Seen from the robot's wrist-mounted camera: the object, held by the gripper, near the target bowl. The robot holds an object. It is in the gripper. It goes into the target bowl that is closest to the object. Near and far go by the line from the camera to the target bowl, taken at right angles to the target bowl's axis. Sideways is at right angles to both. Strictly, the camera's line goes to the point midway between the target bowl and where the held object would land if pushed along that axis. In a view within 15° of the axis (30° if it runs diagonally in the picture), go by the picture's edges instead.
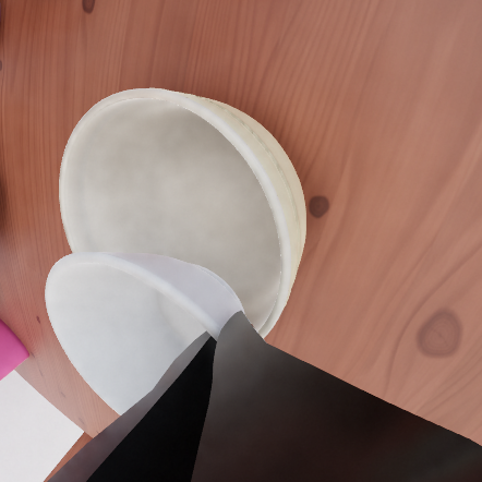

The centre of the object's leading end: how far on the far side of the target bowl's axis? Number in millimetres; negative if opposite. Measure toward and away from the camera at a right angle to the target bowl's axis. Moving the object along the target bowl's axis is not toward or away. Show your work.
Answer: Leading end at [198, 307], target bowl at [149, 241]
Gap along the axis ≈ 2.1 mm
Pushed straight in, it lands at [201, 304]
Its miss has a component of 3.9 px closer to the camera
Scale that way ≈ 1.72 px/mm
Offset = 3.9 / 1.72 = 2.3 mm
So: -2.3
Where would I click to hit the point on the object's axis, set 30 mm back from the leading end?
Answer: [153, 359]
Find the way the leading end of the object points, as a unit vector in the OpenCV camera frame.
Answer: [0.42, -0.54, 0.73]
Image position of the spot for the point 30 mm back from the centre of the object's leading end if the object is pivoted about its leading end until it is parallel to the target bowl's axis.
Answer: [150, 354]
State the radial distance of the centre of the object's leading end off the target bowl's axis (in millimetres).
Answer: 32.4 mm
